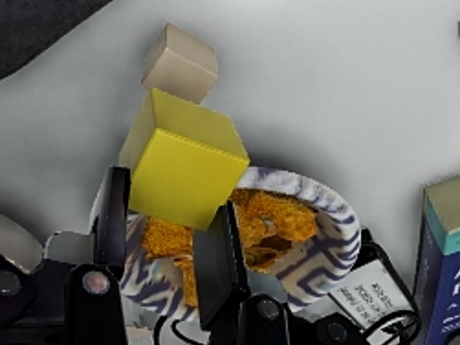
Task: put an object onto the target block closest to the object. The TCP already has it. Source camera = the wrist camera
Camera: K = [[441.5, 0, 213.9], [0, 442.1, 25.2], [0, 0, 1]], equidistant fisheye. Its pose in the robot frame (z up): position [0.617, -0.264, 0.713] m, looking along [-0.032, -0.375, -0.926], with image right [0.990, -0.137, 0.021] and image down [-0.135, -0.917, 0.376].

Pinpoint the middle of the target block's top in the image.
(179, 82)
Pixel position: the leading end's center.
(173, 136)
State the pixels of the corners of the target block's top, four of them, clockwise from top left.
(164, 47), (220, 77), (193, 114), (139, 85)
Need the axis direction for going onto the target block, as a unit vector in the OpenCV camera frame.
[-0.02, -0.38, 0.93]
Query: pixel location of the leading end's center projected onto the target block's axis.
(173, 142)
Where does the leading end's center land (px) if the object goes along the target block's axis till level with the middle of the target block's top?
(179, 77)
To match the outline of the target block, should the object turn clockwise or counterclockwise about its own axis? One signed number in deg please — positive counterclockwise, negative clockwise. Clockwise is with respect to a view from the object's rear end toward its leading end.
-6
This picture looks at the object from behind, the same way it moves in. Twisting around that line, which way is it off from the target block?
Counterclockwise.
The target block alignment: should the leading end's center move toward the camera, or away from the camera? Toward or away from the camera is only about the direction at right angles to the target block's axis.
away
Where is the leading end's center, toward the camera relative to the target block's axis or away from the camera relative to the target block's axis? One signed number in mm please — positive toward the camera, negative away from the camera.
+2.2
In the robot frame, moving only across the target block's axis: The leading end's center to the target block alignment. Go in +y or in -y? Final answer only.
-y
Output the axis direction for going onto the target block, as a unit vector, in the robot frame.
[0.00, 0.00, -1.00]
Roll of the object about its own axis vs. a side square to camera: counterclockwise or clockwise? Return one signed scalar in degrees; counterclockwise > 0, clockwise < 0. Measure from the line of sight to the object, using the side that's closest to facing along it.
-30
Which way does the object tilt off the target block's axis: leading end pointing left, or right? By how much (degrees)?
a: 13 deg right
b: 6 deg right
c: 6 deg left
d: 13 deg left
c
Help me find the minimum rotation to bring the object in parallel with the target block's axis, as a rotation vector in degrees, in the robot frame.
[6, -8, 0]
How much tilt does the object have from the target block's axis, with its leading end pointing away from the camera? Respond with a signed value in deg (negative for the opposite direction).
+7
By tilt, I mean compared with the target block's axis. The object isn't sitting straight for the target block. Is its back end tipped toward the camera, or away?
Toward
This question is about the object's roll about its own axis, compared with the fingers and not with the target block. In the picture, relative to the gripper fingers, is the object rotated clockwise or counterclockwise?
It's rotated clockwise.
